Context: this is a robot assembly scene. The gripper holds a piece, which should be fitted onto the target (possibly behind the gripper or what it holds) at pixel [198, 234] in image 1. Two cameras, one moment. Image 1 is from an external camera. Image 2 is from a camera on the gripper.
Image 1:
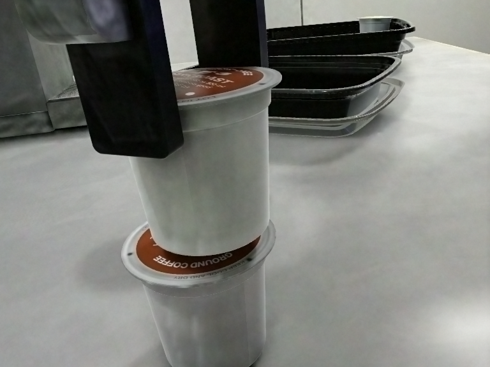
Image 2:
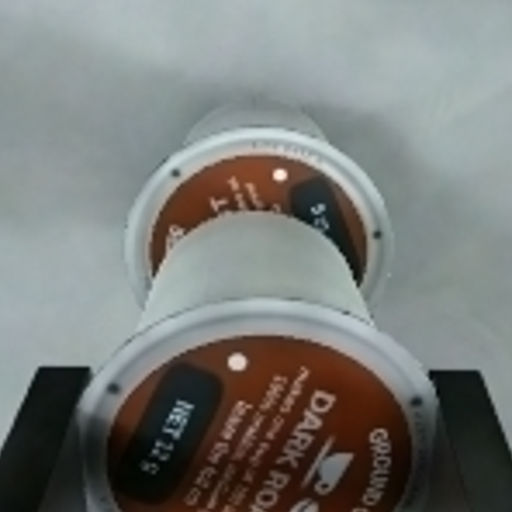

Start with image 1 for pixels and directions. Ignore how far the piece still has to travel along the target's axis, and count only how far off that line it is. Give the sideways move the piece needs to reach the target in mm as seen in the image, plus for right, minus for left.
-4.5 mm
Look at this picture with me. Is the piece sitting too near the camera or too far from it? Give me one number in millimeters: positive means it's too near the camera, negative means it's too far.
+4.3 mm
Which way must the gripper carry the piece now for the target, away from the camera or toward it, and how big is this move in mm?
Away from the camera, 4.3 mm.
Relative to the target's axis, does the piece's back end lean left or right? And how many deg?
0°
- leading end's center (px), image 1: [211, 225]
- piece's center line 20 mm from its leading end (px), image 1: [202, 166]
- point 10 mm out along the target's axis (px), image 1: [194, 207]
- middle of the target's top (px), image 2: [259, 259]
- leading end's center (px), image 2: [253, 301]
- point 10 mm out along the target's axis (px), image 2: [260, 284]
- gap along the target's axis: 5.2 mm
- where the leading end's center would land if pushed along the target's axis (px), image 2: [253, 288]
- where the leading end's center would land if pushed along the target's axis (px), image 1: [213, 239]
